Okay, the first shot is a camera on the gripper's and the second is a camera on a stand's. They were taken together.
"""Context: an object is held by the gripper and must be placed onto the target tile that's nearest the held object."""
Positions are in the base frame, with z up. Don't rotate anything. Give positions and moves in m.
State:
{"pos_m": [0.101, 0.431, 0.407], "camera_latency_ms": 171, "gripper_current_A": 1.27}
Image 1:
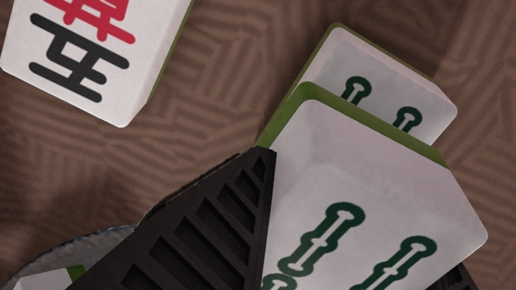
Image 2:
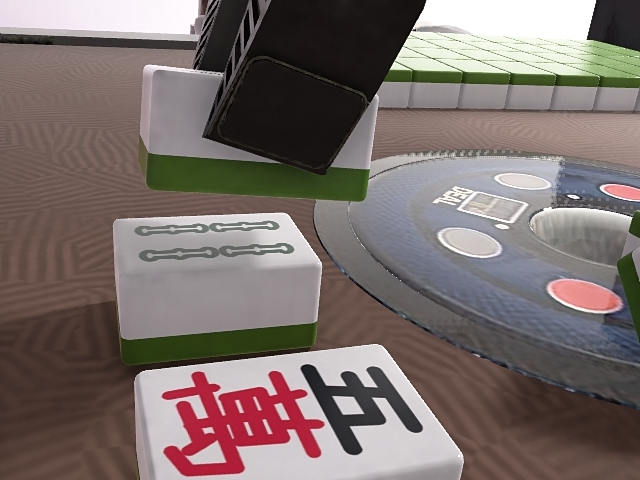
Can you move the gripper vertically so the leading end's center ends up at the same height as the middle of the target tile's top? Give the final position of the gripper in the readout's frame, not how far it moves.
[0.101, 0.431, 0.389]
